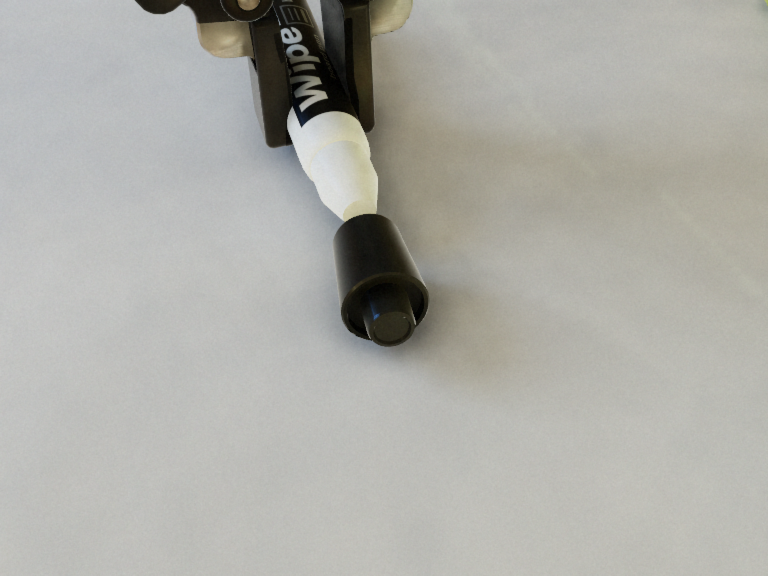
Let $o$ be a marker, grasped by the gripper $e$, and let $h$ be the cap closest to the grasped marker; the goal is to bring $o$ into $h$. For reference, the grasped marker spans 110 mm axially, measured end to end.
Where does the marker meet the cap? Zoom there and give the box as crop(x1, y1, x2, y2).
crop(200, 60, 440, 300)
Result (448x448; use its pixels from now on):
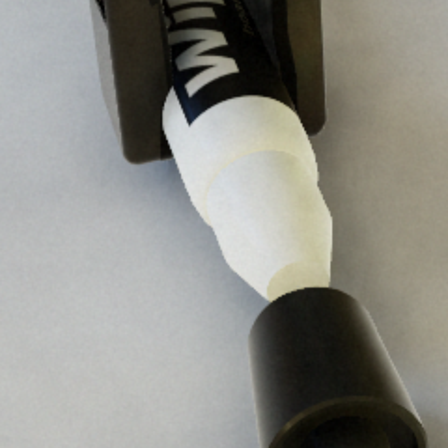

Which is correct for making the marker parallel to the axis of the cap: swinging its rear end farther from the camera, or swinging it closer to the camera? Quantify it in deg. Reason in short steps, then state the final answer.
Leading end at (298, 286)
50 mm back along its center line: (204, 58)
If it were straight, that would be at (236, 74)
The difference has a component of 25.3 px closer to the camera
At about 6.18 px/mm, that's 25.3 / 6.18 = 4.1 mm
Its rear end leans asin(4.1 / 50) = 5° that way, so its leading end points farther from the camera
Answer: 5 degrees farther

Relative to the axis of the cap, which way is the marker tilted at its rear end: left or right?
left

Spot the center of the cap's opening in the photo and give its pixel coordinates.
(310, 338)

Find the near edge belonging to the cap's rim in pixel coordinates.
(296, 291)

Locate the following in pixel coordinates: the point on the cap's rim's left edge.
(251, 355)

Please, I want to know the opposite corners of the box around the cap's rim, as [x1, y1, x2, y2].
[250, 288, 369, 385]

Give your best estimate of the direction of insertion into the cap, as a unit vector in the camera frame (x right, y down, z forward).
[0.19, 0.63, -0.75]

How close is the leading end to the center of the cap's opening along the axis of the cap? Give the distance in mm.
10.4 mm

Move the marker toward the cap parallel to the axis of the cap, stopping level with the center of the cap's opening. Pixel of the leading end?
(313, 337)
